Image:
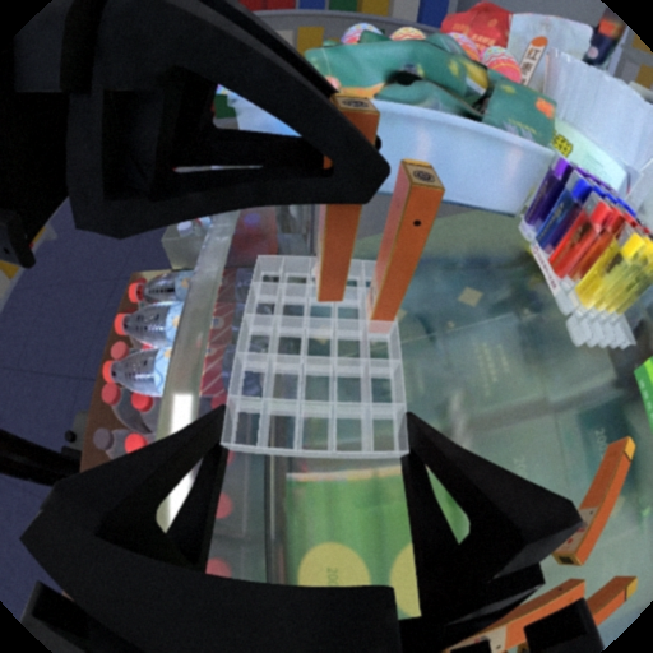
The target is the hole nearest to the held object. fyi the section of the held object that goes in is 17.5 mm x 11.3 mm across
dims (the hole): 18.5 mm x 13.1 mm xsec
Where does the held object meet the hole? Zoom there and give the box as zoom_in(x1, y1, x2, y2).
zoom_in(260, 170, 450, 360)
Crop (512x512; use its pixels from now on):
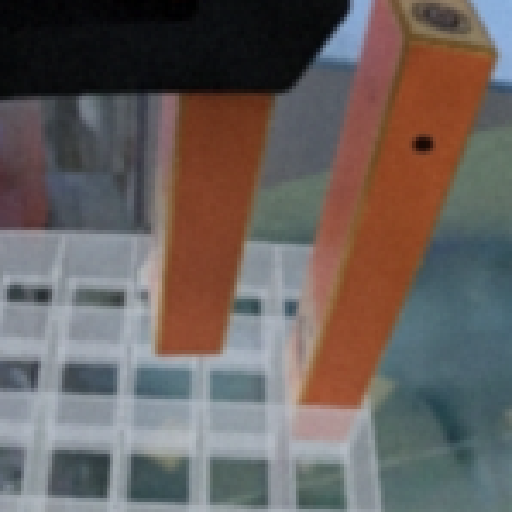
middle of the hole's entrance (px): (165, 353)
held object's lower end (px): (184, 316)
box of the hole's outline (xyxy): [123, 311, 203, 400]
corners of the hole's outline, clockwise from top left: (131, 311), (203, 315), (202, 400), (123, 395)
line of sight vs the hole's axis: 38°
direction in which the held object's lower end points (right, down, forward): [-0.08, 0.53, 0.84]
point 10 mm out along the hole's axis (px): (168, 316)

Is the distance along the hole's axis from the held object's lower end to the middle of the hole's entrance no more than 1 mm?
no
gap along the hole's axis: 7 mm
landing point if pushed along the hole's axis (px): (181, 342)

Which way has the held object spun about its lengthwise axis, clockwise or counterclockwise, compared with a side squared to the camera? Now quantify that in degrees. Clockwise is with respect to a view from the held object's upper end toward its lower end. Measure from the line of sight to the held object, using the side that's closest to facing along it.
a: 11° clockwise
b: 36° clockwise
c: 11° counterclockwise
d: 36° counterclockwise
c

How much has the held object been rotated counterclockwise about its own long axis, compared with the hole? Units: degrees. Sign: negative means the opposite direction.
7

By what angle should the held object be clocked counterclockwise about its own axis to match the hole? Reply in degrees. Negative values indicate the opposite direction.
-7

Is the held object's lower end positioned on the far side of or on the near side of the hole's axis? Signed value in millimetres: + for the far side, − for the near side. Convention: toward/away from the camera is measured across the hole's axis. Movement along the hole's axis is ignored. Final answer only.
3

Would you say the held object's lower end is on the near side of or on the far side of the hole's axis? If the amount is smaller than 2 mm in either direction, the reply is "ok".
far side

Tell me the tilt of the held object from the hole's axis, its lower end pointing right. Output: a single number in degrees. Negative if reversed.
-1

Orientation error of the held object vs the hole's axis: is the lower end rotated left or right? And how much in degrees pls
left, 1°

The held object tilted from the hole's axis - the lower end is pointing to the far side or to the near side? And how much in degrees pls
far side, 1°
